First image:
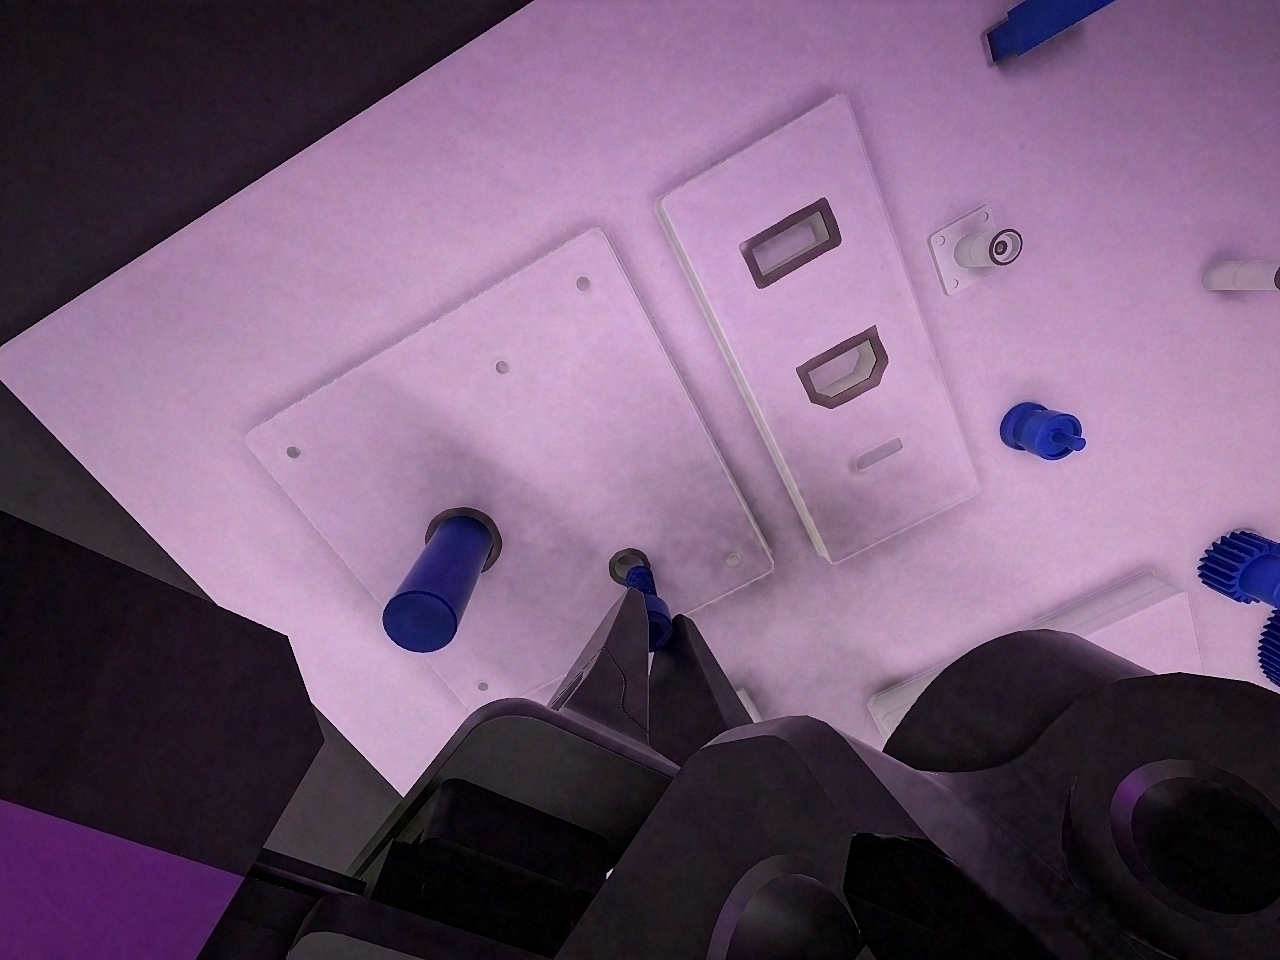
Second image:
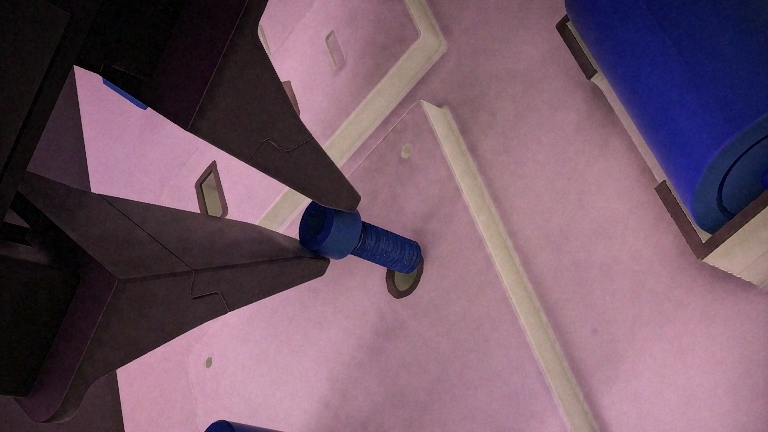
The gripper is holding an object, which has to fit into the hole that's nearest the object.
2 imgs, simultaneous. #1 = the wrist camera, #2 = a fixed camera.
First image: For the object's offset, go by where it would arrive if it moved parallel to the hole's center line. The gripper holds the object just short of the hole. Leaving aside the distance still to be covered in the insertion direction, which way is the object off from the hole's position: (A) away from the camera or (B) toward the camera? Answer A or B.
A
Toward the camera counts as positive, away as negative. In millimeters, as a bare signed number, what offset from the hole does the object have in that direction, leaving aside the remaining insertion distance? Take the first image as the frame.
-2.9
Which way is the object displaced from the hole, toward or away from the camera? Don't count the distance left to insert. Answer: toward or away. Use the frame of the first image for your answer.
away
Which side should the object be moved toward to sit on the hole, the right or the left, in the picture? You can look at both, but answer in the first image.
left
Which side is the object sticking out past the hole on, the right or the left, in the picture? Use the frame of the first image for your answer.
right
